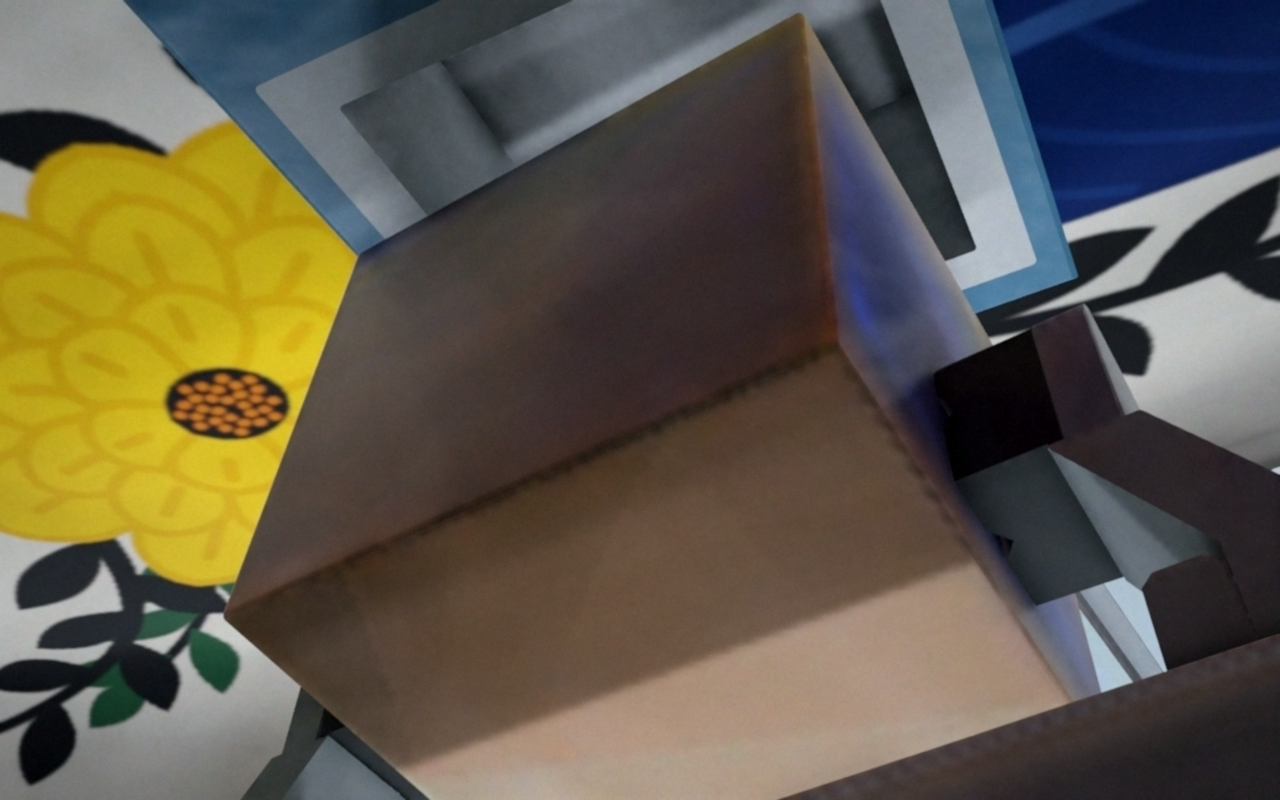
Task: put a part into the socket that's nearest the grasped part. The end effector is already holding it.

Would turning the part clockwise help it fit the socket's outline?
Yes.

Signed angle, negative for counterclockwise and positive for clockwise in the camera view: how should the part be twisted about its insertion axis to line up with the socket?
7°

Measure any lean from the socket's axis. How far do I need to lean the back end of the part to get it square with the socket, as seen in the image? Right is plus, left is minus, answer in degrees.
6°

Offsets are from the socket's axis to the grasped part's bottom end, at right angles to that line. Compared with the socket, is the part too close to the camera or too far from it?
Too far

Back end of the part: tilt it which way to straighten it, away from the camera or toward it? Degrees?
Away from the camera, 13°

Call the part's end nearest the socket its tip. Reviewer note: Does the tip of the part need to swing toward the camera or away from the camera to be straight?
The tip needs to swing 13° toward the camera.
